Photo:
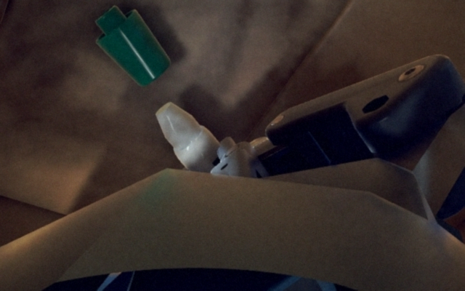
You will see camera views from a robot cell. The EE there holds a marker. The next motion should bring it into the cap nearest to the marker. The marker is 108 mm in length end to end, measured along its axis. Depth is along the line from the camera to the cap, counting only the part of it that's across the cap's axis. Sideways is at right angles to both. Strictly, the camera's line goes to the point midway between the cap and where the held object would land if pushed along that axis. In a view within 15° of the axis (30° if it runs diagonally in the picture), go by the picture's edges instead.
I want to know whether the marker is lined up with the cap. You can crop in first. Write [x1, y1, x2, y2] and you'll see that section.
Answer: [40, 10, 220, 190]
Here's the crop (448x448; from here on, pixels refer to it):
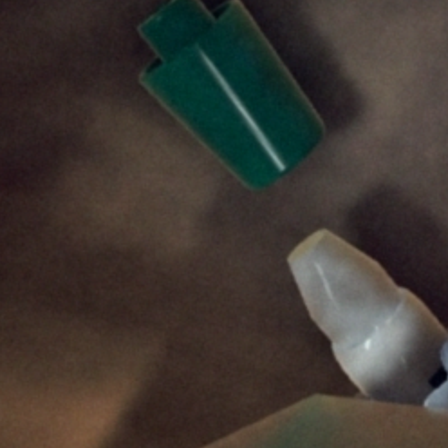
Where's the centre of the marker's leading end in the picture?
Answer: (306, 244)
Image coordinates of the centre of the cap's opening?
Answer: (286, 157)
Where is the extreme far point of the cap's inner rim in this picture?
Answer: (279, 149)
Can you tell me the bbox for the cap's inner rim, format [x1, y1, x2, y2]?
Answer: [251, 127, 322, 187]
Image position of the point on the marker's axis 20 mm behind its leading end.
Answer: (381, 333)
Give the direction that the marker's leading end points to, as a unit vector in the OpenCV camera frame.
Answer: [-0.57, -0.72, -0.40]
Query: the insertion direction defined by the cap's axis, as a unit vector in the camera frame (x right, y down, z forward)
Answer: [-0.54, -0.67, -0.50]
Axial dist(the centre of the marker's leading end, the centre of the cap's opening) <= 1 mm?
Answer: No
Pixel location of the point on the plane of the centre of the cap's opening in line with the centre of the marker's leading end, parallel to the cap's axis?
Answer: (259, 191)
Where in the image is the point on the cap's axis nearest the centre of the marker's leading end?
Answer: (331, 210)
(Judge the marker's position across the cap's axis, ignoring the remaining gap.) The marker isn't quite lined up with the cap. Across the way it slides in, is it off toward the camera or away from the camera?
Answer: toward
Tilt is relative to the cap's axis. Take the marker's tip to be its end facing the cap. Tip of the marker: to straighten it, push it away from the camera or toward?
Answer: Toward
